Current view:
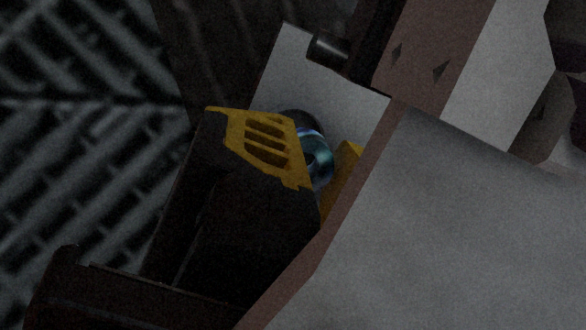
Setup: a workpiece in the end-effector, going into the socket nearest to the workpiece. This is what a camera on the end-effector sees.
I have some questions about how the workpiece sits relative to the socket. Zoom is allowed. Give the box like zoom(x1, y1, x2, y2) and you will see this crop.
zoom(240, 90, 360, 210)
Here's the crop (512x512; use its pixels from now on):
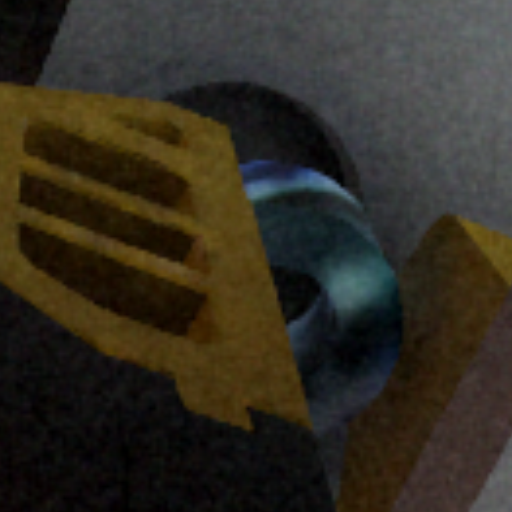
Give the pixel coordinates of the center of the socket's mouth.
(228, 221)
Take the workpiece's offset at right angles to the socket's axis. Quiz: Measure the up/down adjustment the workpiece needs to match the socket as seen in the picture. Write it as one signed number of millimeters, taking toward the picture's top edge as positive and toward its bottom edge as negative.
+2 mm
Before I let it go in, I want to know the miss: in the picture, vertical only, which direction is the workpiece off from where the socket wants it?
Down
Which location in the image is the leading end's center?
(263, 272)
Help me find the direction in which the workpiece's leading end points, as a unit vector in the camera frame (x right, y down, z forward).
[-0.06, -0.31, 0.95]
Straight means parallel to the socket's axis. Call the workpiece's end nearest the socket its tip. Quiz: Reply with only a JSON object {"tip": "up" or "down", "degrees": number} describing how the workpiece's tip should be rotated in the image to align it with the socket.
{"tip": "down", "degrees": 10.2}
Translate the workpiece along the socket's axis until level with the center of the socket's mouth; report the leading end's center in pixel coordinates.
(230, 247)
